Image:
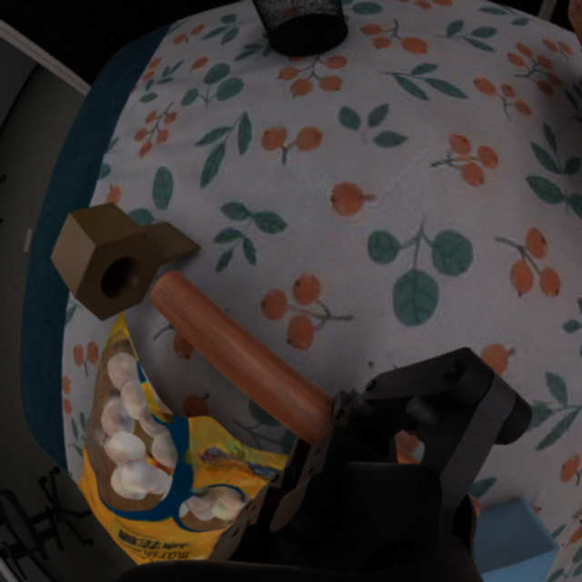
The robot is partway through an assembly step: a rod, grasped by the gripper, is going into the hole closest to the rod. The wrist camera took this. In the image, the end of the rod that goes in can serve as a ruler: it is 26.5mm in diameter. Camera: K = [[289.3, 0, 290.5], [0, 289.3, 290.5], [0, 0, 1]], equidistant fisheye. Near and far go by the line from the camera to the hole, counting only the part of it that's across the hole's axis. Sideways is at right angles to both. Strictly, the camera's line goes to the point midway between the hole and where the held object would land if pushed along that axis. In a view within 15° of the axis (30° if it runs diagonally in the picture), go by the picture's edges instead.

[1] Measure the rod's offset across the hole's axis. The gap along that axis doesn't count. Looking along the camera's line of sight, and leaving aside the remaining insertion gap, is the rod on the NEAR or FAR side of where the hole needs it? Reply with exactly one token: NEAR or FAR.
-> FAR
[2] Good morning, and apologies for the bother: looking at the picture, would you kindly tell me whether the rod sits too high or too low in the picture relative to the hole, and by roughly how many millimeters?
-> Too high, by 16 mm
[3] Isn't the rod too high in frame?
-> Yes
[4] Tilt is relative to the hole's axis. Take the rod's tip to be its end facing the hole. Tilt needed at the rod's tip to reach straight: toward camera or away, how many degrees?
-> Away, 7°
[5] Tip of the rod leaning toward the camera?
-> Yes
